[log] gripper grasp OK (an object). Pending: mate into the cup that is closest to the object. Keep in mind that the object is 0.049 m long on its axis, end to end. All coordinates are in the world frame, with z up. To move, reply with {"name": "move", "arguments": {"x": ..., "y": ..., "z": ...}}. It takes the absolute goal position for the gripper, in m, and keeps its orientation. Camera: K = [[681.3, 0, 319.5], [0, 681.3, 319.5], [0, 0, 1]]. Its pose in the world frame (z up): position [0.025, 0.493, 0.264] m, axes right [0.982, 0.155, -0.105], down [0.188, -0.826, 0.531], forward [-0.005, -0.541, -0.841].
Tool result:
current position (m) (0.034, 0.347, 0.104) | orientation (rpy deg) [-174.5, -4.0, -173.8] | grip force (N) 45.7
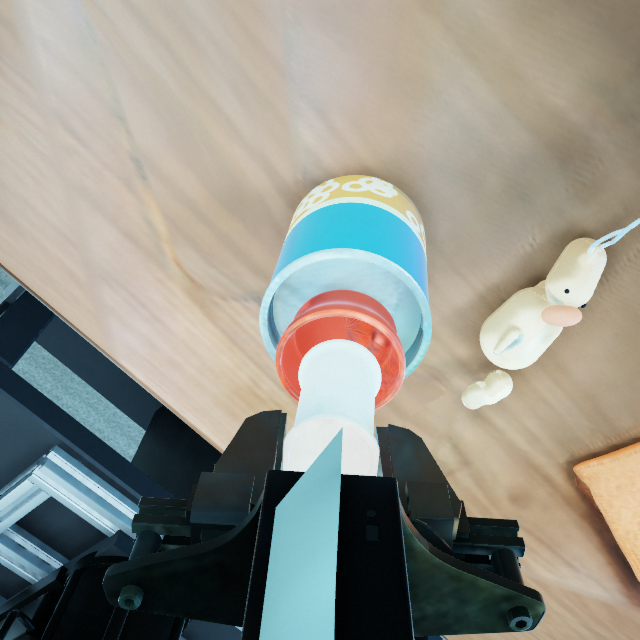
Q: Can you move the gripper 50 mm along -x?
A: {"name": "move", "arguments": {"x": -0.016, "y": 0.347, "z": 0.104}}
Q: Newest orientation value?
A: [-174.5, -4.0, -173.8]
